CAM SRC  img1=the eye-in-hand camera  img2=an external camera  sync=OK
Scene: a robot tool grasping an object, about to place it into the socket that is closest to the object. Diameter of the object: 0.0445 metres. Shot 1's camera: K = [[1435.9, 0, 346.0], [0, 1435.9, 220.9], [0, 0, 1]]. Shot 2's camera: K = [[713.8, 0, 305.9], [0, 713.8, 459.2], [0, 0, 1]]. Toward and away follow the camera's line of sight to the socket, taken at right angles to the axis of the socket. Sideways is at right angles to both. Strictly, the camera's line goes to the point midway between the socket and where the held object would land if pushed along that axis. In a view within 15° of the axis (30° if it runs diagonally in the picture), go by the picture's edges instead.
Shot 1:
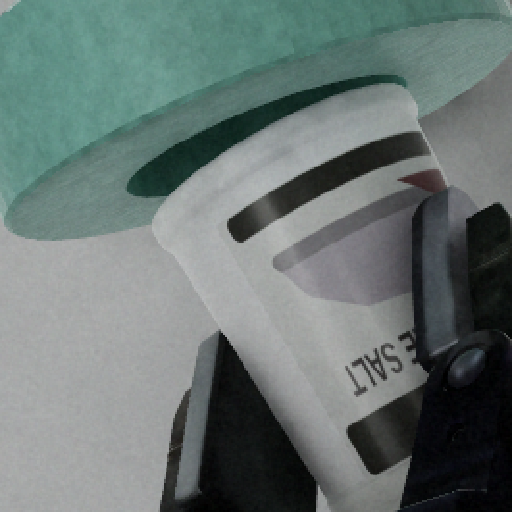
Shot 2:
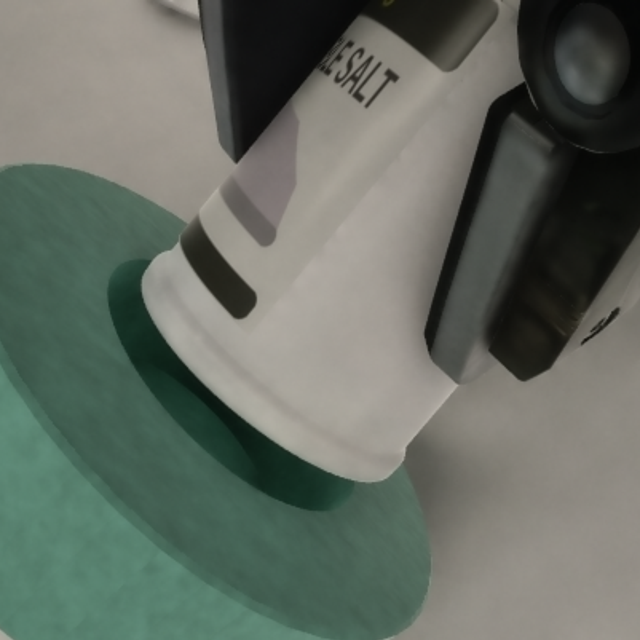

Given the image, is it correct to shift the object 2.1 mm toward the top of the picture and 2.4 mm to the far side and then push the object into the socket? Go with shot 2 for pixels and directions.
No. That move goes the wrong way. Swing the object's tail end 6 deg toward the bottom of the picture and 5 deg to the near side, pivoting on its leading end. Move the object 2.1 mm toward the top of the picture and 2.4 mm to the near side. Then slide it straight in.
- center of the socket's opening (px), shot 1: (268, 138)
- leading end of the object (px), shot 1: (278, 156)
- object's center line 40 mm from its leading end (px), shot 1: (406, 389)
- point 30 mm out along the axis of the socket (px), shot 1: (341, 325)
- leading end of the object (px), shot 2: (270, 375)
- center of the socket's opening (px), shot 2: (244, 380)
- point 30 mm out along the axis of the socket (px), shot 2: (403, 226)
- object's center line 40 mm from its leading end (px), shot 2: (470, 141)
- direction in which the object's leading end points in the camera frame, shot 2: [-0.64, 0.69, 0.34]
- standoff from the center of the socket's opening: 2.4 mm
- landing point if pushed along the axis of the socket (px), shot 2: (259, 386)
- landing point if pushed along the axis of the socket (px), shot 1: (272, 141)
